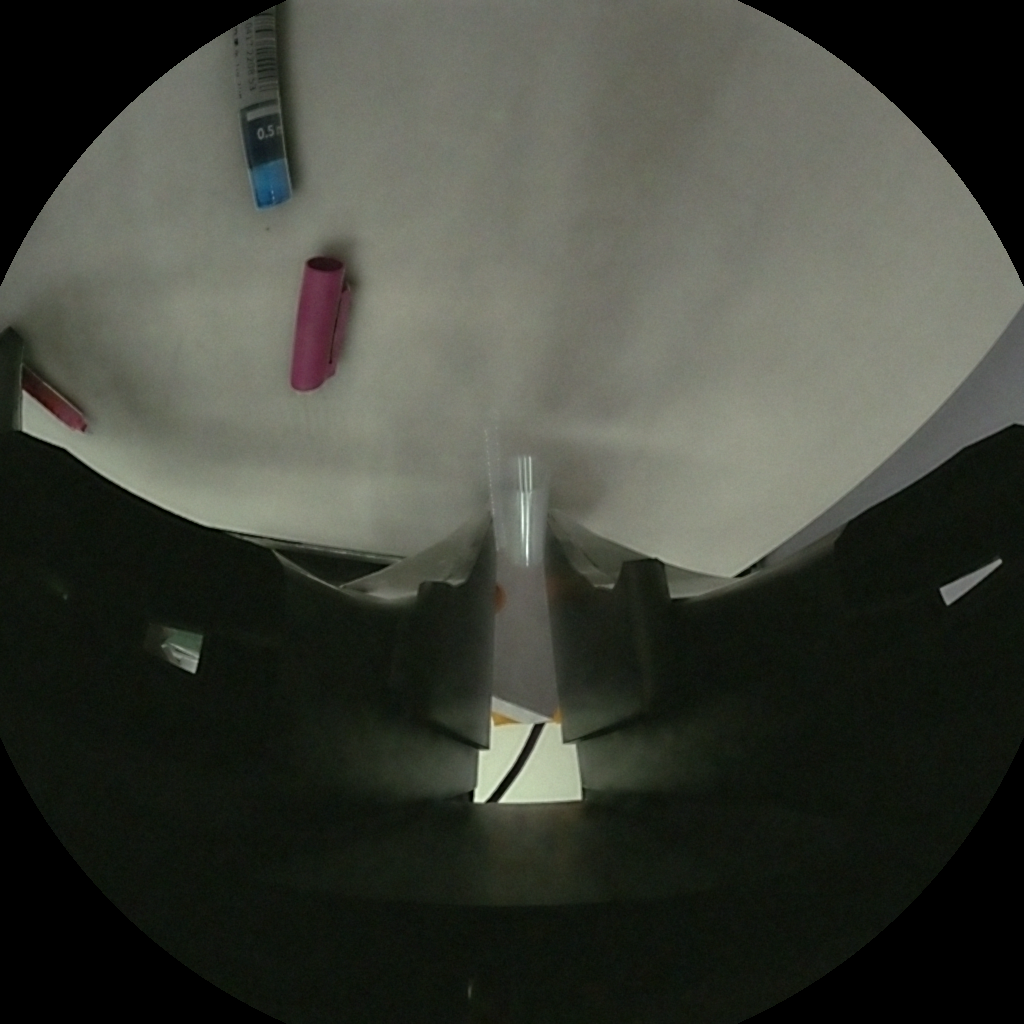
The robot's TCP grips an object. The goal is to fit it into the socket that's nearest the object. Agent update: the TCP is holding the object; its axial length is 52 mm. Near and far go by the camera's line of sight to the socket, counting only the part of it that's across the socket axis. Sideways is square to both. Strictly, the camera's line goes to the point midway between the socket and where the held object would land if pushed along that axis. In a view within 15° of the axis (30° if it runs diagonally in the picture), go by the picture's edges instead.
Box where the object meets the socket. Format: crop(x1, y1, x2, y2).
crop(330, 390, 620, 680)
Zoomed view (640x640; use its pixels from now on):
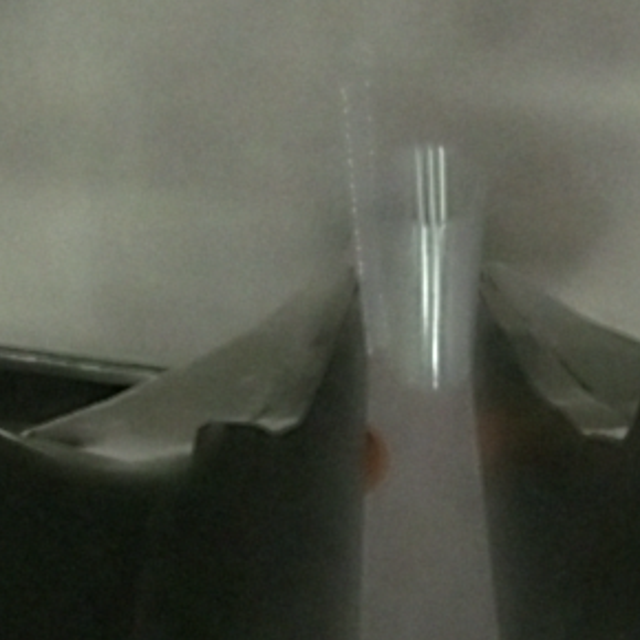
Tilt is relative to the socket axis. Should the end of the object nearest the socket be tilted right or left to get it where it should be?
left
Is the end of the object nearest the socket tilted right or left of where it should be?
right
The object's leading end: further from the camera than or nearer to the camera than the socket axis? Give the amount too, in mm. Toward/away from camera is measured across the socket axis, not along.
Further, 7.3 mm
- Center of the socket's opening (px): (333, 451)
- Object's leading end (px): (420, 351)
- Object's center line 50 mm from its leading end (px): (412, 80)
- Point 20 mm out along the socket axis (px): (355, 402)
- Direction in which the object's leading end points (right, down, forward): [0.03, 0.59, 0.81]
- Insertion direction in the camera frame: [-0.23, 0.54, 0.81]
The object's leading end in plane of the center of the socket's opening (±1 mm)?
No
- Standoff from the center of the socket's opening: 29.1 mm
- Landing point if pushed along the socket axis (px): (377, 429)
